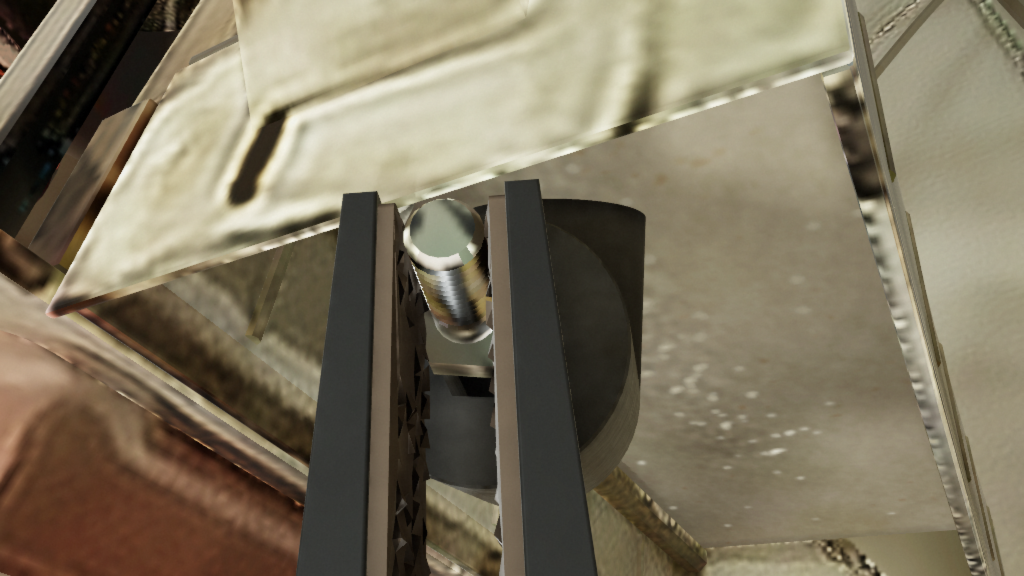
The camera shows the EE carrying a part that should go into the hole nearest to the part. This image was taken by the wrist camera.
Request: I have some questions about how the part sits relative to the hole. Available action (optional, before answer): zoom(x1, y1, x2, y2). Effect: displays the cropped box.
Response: zoom(360, 190, 610, 440)
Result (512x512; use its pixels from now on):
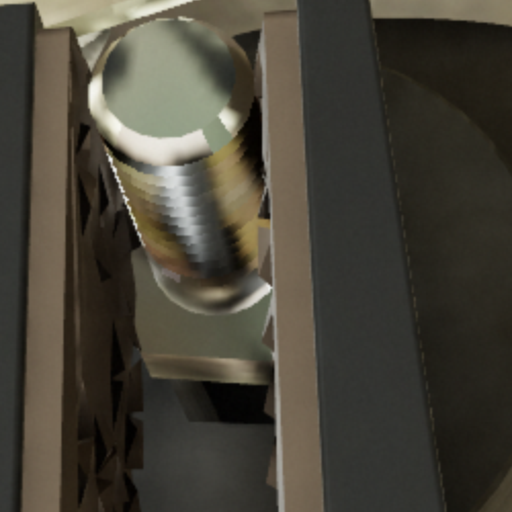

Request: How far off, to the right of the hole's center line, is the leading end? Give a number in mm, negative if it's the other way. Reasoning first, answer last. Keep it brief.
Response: Leading end at [226, 282], hole at [261, 313]
Gap along the axis ≈ 8.1 mm
Pushed straight in, it lands at [248, 311]
Its miss has a component of 12.2 px to the left
Scale that way ≈ 12.32 px/mm
Offset = 12.2 / 12.32 = 1.0 mm
Answer: -1.0

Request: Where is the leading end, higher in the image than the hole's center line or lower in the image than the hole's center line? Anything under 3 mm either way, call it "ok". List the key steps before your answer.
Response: Leading end at [226, 282], hole at [261, 313]
Gap along the axis ≈ 8.1 mm
Pushed straight in, it lands at [248, 311]
Its miss has a component of 2.9 px toward the top of the picture
Scale that way ≈ 12.15 px/mm
Offset = 2.9 / 12.15 = 0.2 mm
Answer: ok

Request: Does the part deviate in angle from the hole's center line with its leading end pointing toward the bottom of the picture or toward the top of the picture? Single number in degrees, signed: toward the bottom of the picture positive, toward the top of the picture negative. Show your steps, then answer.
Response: Leading end at [226, 282]
30 mm back along its center line: [175, 104]
If it were straight, that would be at [115, 142]
The difference has a component of 36.5 px toward the top of the picture
At about 15.72 px/mm, that's 36.5 / 15.72 = 2.3 mm
Its rear end leans asin(2.3 / 30) = 4° that way, so its leading end points toward the bottom of the picture
Answer: 4

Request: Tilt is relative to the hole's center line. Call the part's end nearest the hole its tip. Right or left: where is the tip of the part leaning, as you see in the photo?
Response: left

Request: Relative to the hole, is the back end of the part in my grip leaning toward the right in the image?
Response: Yes
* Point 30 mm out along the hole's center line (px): [166, 190]
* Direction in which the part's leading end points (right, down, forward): [0.06, 0.40, 0.92]
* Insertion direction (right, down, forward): [0.17, 0.32, 0.93]
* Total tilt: 8 degrees
